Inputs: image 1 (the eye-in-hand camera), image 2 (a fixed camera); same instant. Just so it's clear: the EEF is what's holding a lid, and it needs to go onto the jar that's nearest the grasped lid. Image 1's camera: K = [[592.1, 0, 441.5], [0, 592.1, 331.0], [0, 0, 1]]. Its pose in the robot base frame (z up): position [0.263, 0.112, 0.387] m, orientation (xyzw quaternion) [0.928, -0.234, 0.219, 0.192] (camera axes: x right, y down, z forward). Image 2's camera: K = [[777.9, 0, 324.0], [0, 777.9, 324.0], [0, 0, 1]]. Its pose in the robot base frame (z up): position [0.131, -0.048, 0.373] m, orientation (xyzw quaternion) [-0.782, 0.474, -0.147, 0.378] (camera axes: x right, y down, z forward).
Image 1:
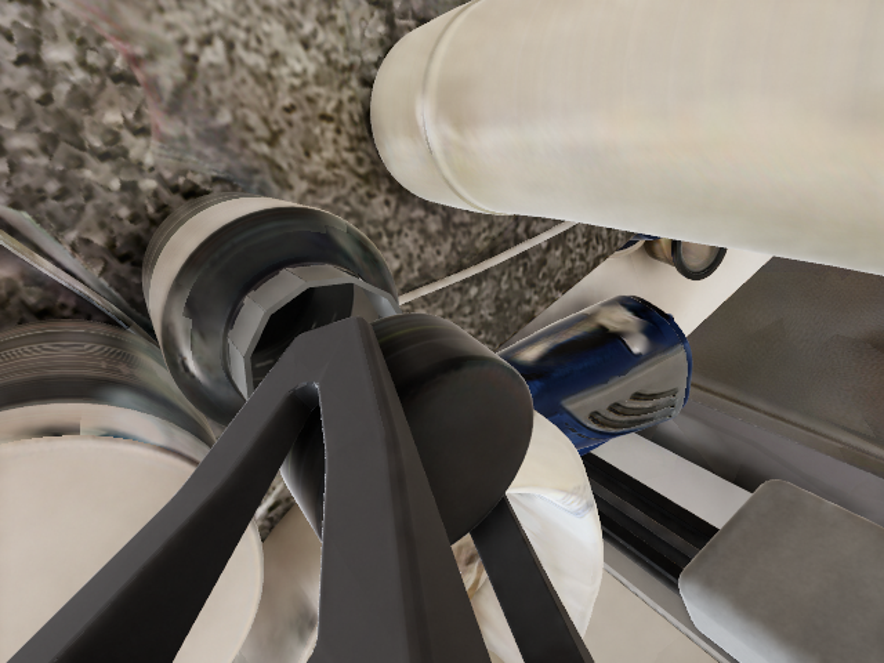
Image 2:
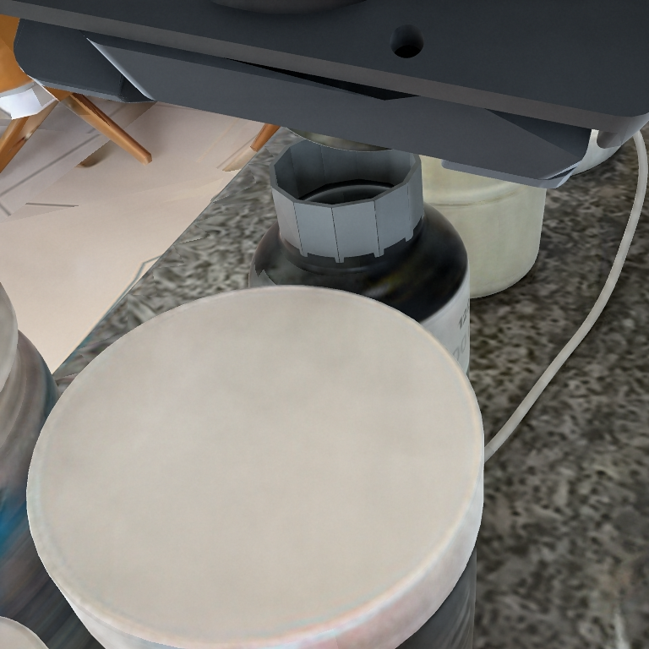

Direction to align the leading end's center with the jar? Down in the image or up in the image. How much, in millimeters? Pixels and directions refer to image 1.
5.0 mm up

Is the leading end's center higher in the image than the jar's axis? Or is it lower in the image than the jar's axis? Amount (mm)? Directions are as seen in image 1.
5.0 mm lower

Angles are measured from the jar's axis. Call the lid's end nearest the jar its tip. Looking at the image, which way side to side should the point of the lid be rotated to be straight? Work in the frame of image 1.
Right

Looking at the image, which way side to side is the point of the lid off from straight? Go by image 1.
Left

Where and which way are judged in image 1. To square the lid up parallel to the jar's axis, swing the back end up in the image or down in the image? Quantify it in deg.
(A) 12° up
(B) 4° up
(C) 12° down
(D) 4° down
A

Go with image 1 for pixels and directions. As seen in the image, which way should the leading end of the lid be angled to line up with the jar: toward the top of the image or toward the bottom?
bottom
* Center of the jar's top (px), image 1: [335, 364]
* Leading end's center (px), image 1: [384, 413]
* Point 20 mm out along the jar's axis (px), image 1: [369, 394]
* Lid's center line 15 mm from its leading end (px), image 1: [423, 456]
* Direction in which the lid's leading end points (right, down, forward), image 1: [-0.55, -0.44, 0.71]
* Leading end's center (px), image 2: [356, 95]
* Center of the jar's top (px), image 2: [343, 163]
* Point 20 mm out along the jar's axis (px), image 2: [334, 93]
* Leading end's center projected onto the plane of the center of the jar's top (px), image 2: [364, 165]
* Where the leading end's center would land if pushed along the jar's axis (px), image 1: [349, 382]

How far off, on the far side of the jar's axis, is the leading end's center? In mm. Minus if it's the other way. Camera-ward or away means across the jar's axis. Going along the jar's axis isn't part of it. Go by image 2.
-2.4

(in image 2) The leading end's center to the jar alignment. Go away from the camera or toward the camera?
Away
